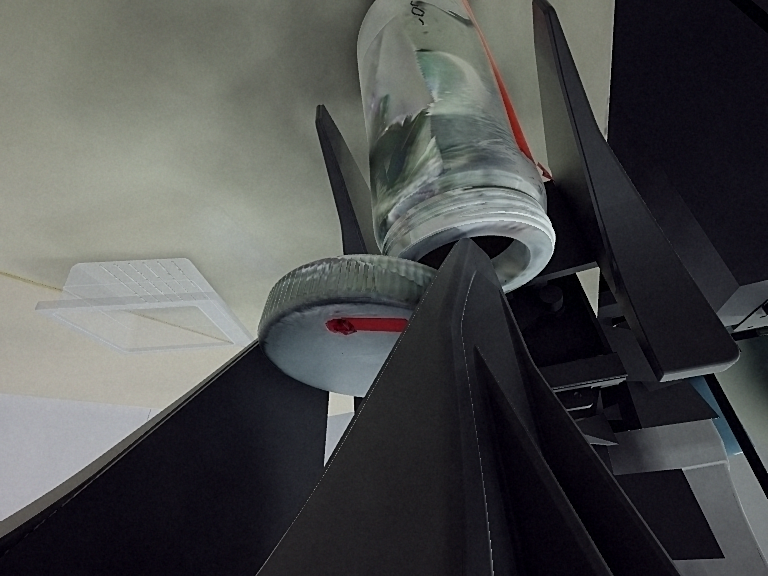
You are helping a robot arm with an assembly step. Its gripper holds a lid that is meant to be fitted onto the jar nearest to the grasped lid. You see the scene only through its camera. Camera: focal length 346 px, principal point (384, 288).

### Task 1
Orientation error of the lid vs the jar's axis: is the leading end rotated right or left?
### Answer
right
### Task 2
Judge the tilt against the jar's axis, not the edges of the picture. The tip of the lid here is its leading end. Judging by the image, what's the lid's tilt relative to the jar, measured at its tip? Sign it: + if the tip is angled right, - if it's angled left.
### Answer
7°
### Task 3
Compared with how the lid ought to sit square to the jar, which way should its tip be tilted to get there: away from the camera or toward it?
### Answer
Toward it
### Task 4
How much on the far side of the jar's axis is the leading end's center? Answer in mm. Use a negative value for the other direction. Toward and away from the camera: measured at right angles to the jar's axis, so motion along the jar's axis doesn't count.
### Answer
-5
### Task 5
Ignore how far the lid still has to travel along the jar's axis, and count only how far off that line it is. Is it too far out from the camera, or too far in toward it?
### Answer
Too far in toward the camera, 5 mm.
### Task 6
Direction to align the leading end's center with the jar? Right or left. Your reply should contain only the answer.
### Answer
right
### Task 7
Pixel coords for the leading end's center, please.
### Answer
(373, 322)
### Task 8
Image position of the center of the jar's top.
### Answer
(467, 272)
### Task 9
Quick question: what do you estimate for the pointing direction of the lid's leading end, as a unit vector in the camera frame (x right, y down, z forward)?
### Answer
[0.06, -0.80, 0.60]
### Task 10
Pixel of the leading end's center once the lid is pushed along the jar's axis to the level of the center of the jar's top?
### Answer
(370, 279)
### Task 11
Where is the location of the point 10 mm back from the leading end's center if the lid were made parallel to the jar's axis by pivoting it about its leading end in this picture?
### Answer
(376, 361)
